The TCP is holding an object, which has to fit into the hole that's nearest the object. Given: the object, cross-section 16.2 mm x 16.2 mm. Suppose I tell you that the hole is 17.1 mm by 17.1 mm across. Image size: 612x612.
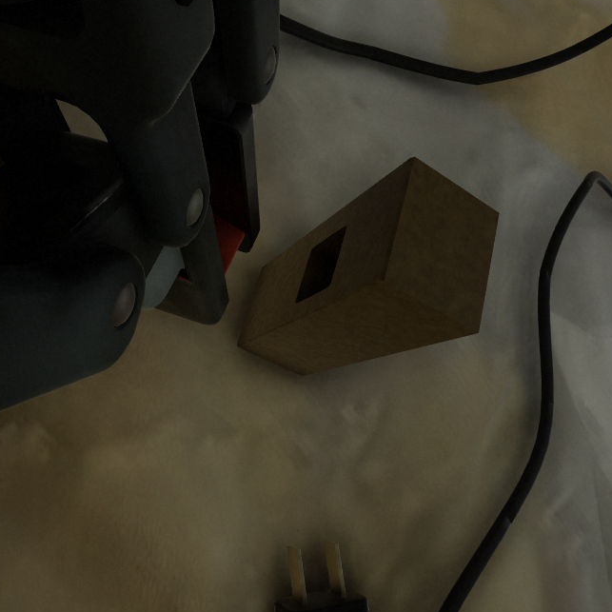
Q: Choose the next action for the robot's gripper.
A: Tilt the object's rear end 3° down in the image and 2° towards the camera, pivoting on its leading end. Turn it 11° counterclockwise, as seen from its rear end. Move the object 10.6 mm up in the image and 5.0 mm away from the camera. Then slide it straight in.

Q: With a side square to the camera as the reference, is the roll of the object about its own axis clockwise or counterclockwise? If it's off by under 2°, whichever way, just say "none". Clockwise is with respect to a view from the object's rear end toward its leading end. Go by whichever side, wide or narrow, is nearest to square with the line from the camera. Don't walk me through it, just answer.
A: Counterclockwise

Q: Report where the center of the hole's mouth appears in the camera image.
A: (320, 265)

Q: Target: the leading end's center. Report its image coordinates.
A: (223, 266)

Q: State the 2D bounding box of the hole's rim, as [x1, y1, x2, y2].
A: [294, 223, 348, 304]

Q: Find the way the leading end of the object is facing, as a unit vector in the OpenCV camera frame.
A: [0.84, 0.46, 0.30]

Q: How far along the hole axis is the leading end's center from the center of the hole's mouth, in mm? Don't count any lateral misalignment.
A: 22.5 mm

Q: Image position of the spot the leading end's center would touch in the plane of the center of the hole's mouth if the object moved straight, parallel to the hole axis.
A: (306, 308)

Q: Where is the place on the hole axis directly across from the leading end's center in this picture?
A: (239, 222)

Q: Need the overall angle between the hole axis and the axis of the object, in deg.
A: 4°
